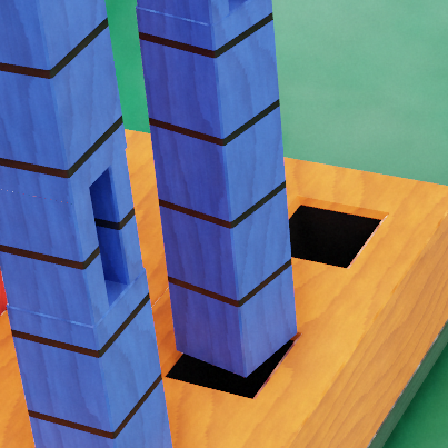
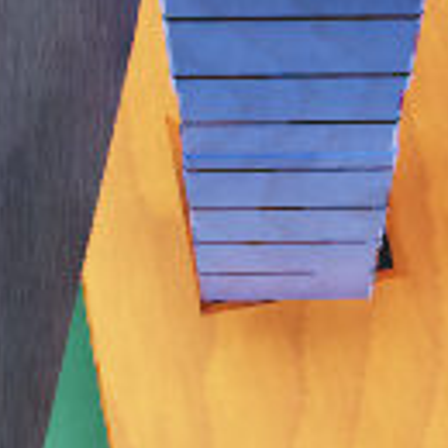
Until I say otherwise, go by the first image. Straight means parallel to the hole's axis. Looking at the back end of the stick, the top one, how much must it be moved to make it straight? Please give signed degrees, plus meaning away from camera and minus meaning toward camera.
-2.1°

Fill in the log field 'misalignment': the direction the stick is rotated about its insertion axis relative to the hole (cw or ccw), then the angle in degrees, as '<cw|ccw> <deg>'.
cw 10.4

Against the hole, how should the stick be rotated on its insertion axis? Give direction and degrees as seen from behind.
Anticlockwise 10.4°

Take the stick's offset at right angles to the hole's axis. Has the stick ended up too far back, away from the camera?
Yes

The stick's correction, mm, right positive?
-1.4 mm

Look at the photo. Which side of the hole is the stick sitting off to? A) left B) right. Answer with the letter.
B

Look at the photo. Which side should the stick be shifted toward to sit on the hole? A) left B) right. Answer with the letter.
A
